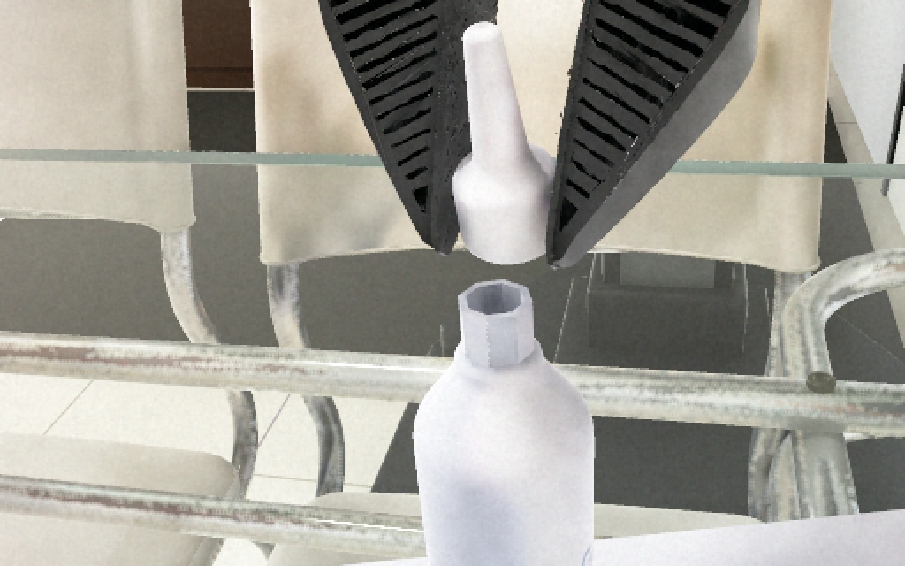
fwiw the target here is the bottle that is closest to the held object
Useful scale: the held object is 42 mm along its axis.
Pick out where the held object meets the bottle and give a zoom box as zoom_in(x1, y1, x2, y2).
zoom_in(270, 0, 740, 470)
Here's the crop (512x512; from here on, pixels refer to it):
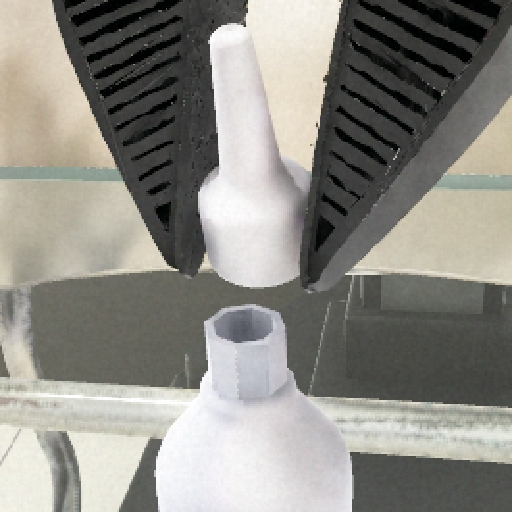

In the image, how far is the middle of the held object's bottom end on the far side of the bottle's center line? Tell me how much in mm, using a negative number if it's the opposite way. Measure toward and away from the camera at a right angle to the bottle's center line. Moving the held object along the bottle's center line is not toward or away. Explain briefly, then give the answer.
Lower end at (264, 251), bottle at (244, 324)
Gap along the axis ≈ 15.3 mm
Pushed straight on, it lands at (268, 327)
Its miss has a component of 4.0 px closer to the camera
Scale that way ≈ 2.92 px/mm
Offset = 4.0 / 2.92 = 1.4 mm
Answer: -1.4

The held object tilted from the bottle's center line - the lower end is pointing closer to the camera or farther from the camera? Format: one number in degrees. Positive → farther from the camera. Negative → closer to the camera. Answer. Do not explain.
14

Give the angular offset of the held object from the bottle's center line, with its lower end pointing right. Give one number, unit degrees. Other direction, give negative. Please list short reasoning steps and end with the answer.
Lower end at (264, 251)
30 mm back along its center line: (241, 104)
If it were straight, that would be at (256, 81)
The difference has a component of 17.0 px left
At about 6.52 px/mm, that's 17.0 / 6.52 = 2.6 mm
Its upper end leans asin(2.6 / 30) = 5° that way, so its lower end points right
Answer: 5

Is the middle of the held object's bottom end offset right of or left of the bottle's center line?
right

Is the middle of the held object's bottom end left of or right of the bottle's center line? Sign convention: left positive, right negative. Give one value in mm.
-4.2

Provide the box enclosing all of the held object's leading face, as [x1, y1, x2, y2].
[208, 214, 321, 291]

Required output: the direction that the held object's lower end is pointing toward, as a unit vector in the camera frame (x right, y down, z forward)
[0.16, 0.70, 0.69]
